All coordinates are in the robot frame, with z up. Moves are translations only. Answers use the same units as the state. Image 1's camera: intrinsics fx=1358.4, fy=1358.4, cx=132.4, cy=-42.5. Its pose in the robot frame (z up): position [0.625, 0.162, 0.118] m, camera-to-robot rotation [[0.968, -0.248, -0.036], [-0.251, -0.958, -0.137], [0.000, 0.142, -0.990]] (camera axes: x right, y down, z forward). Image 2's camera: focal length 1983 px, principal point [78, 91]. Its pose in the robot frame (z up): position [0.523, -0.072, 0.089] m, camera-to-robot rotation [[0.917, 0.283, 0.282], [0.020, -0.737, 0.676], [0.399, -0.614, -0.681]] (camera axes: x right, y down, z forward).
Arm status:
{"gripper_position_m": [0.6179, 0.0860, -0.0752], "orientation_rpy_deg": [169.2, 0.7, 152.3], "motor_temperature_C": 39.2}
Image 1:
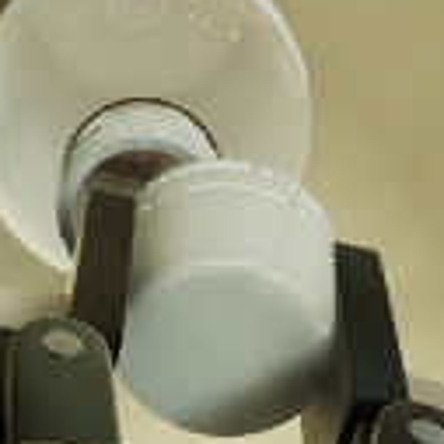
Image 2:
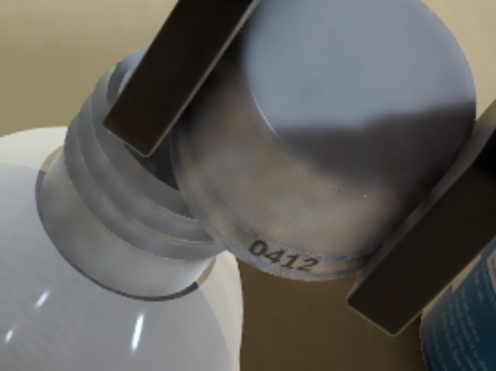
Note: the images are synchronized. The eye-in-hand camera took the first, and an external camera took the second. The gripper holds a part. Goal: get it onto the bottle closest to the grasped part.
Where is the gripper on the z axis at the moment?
-0.0752 m
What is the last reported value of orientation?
[169.2, 0.7, 152.3]
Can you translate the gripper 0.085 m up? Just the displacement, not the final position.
[0.0000, 0.0000, 0.0850]
